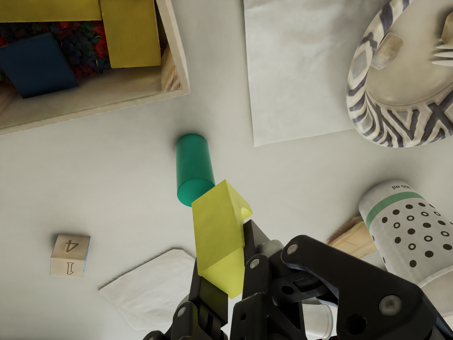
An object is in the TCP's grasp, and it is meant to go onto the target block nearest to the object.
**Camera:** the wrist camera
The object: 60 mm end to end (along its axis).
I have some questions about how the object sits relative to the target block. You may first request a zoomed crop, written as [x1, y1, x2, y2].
[120, 140, 290, 310]
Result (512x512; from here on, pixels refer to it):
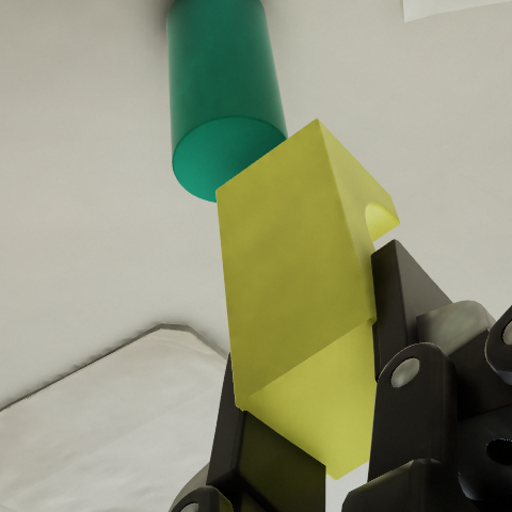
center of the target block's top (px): (232, 162)
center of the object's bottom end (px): (304, 193)
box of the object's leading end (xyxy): [214, 117, 391, 262]
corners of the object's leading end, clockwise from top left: (214, 190), (317, 117), (391, 195), (293, 262)
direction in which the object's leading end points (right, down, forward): [-0.15, -0.51, 0.85]
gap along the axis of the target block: 16 mm
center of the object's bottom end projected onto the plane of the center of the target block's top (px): (295, 145)
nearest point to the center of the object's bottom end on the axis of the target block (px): (237, 210)
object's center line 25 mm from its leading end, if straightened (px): (321, 278)

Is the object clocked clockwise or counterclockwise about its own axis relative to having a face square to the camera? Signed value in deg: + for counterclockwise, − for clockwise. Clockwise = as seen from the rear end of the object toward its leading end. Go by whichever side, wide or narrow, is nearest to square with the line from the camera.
+27

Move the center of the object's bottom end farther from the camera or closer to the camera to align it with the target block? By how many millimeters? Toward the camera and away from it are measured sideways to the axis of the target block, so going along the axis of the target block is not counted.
2 mm farther

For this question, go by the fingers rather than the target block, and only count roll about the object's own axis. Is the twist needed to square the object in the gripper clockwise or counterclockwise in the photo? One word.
counterclockwise

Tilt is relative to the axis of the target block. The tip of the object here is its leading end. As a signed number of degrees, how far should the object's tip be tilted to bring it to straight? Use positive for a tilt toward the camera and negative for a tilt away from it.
+7°

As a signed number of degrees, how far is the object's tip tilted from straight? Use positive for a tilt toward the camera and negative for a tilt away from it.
-7°

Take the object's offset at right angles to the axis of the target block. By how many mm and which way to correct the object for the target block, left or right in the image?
16 mm left

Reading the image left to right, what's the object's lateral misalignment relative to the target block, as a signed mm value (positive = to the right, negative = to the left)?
+16 mm
